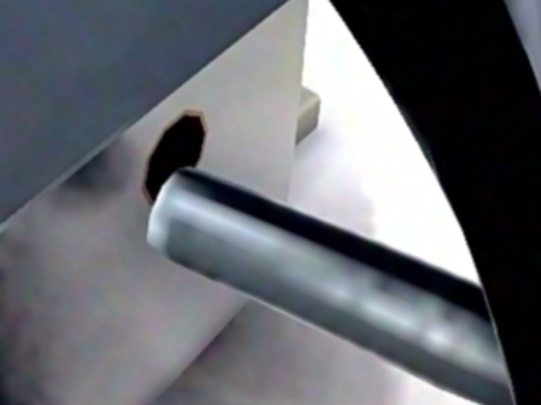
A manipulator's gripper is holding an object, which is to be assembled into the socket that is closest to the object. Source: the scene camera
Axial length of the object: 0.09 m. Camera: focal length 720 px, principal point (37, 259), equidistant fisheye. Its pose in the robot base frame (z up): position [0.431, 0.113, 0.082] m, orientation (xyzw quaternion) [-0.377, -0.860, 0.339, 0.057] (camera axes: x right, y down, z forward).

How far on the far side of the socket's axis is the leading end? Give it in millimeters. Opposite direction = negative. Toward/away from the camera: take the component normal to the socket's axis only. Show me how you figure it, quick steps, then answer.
Leading end at (172, 209), socket at (176, 158)
Gap along the axis ≈ 5.3 mm
Pushed straight in, it lands at (133, 187)
Its miss has a component of 24.0 px toward the camera
Scale that way ≈ 4.39 px/mm
Offset = 24.0 / 4.39 = 5.5 mm
=> -5.5

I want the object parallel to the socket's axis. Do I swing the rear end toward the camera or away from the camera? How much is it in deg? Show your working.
If it were straight, the object would be seen about 64° from end-on
It's seen about 67° from end-on
Its rear end leans 67 - 64 = 3° away from the camera, so its leading end points toward the camera
=> 3° toward

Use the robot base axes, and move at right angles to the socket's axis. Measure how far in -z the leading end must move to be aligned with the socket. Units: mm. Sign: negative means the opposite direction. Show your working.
Move down in the image ≈ -5.0 mm, along [0.79, 0.00, -0.61]
Move away from the camera ≈ 5.5 mm, along [-0.61, 0.00, -0.79]
z: -5.0 × -0.61 + 5.5 × -0.79 = -1.3 mm
=> +1.3

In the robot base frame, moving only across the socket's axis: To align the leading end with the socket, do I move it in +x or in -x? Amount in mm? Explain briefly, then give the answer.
Move down in the image ≈ -5.0 mm, along [0.79, 0.00, -0.61]
Move away from the camera ≈ 5.5 mm, along [-0.61, 0.00, -0.79]
x: -5.0 × 0.79 + 5.5 × -0.61 = -7.3 mm
=> 7.3 mm -x

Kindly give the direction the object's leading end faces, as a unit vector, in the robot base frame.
[0.13, -0.99, -0.03]

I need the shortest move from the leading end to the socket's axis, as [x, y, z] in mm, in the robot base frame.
[-7.3, 0.0, -1.3]

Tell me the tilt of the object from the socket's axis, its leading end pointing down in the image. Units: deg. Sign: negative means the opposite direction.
+7

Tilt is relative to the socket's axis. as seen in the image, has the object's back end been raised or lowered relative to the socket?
it's been raised.

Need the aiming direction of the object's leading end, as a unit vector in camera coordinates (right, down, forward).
[-0.77, -0.38, 0.51]

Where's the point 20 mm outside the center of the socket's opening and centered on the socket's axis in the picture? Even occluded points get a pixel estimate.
(329, 243)

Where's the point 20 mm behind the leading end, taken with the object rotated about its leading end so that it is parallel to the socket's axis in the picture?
(339, 310)

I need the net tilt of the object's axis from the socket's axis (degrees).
8
